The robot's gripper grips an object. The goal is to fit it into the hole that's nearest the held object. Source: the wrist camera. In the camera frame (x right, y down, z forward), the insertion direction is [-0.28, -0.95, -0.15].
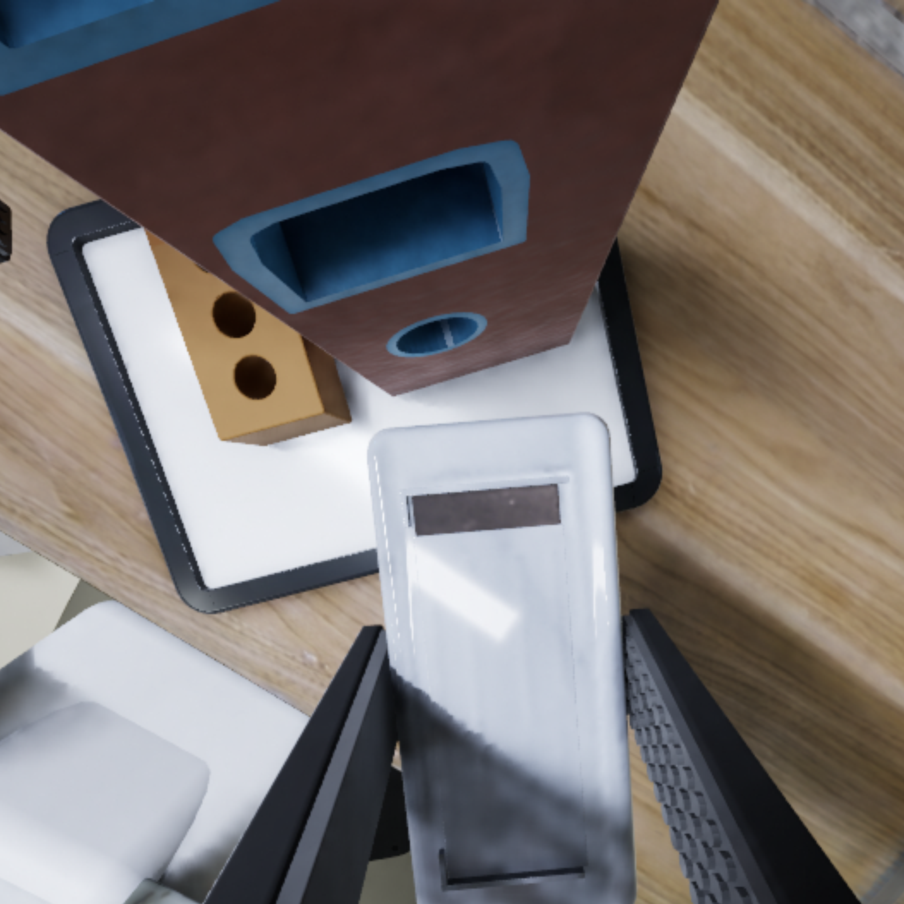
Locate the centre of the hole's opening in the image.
(386, 239)
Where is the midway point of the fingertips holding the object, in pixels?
(508, 648)
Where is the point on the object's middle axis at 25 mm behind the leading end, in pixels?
(497, 534)
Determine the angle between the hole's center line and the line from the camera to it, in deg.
62
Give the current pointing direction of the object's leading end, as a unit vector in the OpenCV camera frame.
[-0.09, -0.99, -0.10]
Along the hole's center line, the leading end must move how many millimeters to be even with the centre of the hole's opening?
45.9 mm
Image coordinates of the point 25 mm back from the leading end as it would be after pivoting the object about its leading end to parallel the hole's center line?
(517, 530)
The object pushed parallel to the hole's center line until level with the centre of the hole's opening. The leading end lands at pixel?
(424, 205)
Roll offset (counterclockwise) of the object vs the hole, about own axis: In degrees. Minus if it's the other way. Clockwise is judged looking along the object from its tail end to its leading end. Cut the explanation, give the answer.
-1
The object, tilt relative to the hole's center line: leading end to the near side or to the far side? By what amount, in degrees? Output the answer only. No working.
3° to the far side
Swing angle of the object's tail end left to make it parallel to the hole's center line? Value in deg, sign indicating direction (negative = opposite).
-11
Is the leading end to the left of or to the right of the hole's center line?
Right
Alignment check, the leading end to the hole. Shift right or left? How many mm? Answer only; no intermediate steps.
10.0 mm left
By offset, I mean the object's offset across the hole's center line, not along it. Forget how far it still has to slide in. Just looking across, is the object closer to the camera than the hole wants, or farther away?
closer
